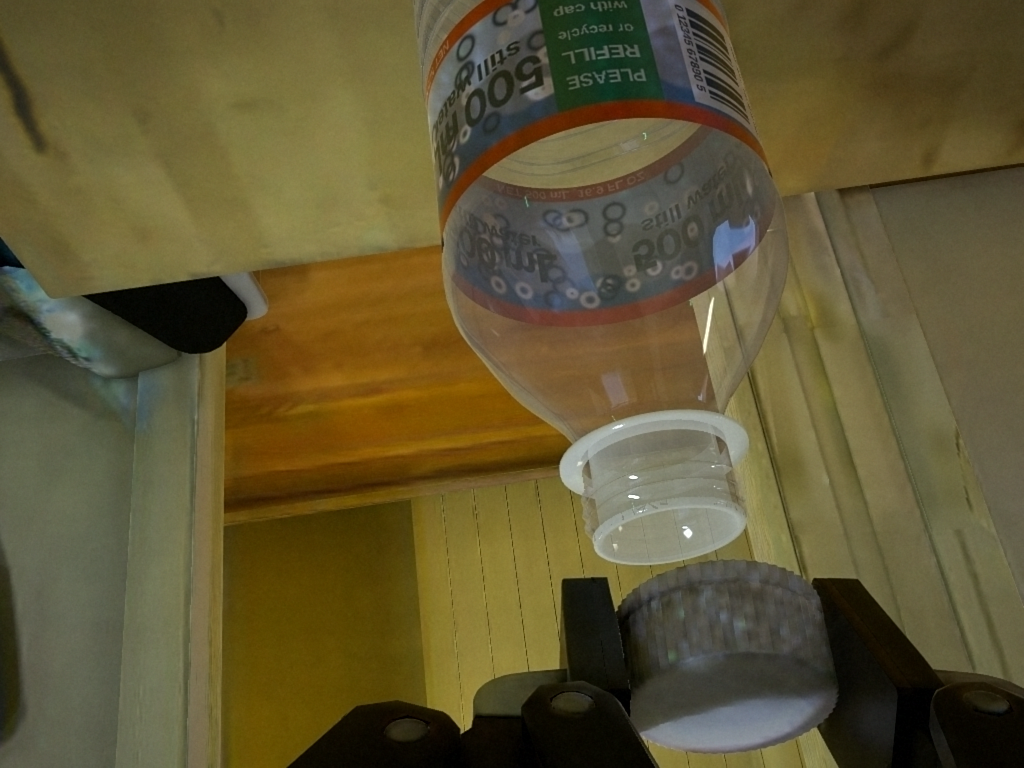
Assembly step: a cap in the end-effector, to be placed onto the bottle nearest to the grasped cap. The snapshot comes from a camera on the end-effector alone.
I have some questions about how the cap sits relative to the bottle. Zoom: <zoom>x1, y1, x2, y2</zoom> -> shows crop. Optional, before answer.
<zoom>540, 328, 980, 768</zoom>
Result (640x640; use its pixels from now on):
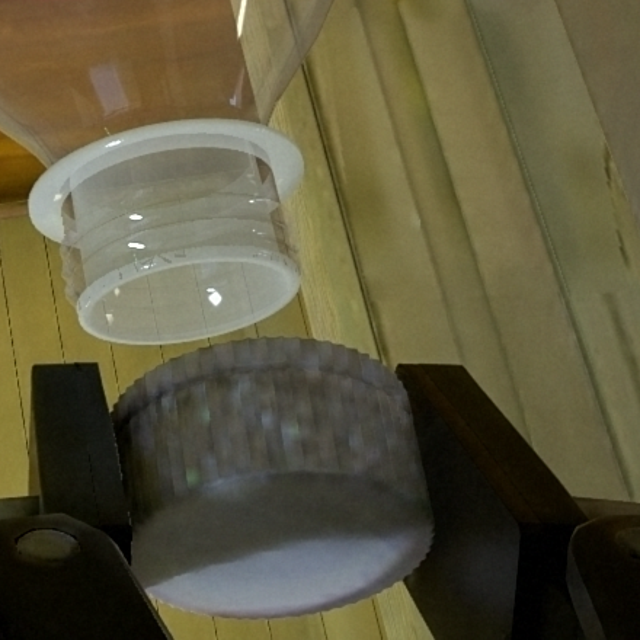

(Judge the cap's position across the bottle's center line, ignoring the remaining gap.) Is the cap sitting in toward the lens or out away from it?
in
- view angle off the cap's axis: 58.6°
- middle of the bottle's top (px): (188, 303)
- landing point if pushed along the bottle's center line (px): (223, 268)

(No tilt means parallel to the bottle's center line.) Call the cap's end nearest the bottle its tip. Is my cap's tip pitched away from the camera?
Yes.

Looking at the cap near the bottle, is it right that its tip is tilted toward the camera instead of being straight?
No
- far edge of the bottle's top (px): (197, 340)
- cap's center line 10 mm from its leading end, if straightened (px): (276, 518)

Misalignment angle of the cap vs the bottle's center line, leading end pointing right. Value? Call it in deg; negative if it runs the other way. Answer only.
2.7

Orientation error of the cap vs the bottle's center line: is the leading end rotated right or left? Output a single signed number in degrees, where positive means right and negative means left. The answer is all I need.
2.7
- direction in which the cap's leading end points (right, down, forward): [-0.01, -0.72, 0.70]
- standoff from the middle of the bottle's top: 17 mm
